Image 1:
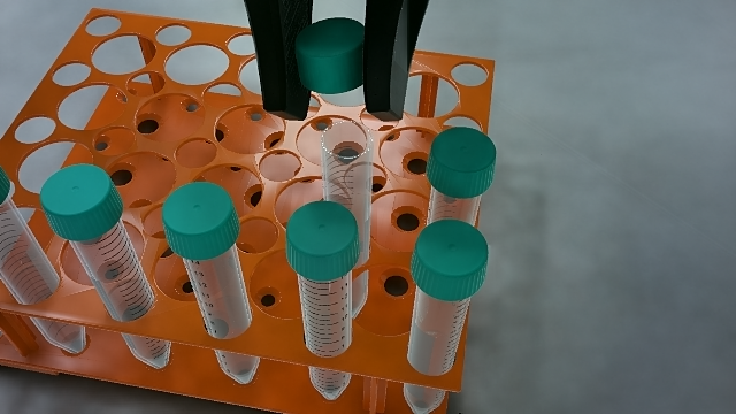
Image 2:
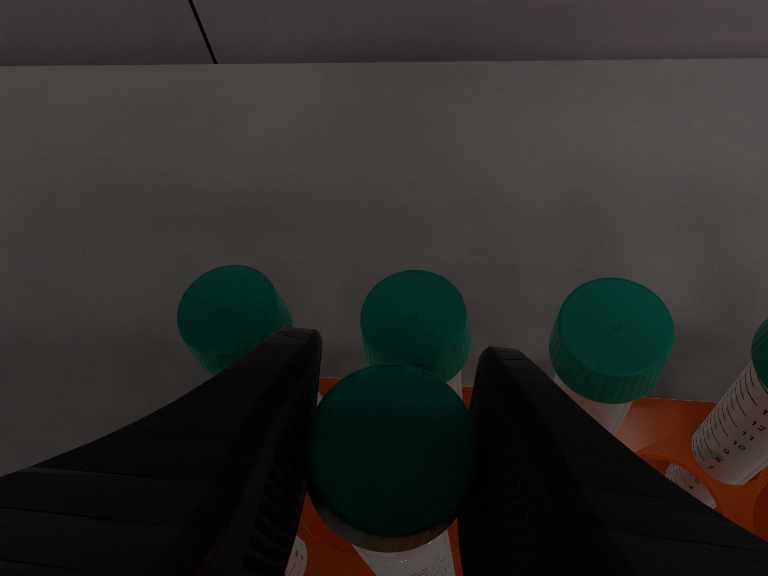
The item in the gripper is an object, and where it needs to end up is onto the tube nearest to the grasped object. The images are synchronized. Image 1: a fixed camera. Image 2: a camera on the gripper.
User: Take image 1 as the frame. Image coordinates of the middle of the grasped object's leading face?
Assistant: (337, 71)

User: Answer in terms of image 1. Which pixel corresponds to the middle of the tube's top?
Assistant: (347, 139)

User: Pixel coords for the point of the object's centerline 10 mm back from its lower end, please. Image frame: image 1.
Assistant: (331, 40)

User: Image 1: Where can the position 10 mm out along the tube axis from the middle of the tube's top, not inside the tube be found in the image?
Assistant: (346, 116)

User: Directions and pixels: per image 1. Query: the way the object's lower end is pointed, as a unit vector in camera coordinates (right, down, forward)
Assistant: [0.14, 0.69, 0.71]

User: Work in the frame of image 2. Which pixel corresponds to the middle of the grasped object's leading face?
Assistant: (388, 463)

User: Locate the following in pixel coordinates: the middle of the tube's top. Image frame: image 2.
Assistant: (391, 510)

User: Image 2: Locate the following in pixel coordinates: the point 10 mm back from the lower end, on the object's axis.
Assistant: (392, 446)

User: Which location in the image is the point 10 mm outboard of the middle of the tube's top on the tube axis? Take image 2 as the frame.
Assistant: (384, 494)

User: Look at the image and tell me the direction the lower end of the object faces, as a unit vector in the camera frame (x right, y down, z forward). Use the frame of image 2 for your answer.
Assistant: [-0.04, 0.42, 0.91]

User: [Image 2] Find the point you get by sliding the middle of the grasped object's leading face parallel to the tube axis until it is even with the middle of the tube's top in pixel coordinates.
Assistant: (407, 511)

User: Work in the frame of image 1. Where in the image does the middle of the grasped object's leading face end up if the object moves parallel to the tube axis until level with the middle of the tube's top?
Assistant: (339, 138)

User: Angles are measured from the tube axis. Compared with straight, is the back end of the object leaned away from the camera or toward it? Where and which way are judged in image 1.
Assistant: Away from the camera

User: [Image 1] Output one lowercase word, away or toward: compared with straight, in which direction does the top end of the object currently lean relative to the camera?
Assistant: away

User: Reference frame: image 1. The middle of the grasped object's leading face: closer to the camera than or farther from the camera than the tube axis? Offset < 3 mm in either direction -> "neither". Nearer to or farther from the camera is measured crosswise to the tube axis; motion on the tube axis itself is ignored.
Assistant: neither

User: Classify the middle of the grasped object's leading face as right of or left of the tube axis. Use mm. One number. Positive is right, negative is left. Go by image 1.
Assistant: -2.5

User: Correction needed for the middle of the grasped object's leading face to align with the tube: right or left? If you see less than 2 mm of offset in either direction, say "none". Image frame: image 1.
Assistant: right

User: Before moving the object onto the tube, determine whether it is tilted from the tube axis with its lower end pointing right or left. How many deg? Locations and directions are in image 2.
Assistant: 9.4 deg left

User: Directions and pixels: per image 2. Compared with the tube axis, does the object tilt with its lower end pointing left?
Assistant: yes

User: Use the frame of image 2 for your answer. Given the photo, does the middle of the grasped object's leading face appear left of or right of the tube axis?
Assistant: right
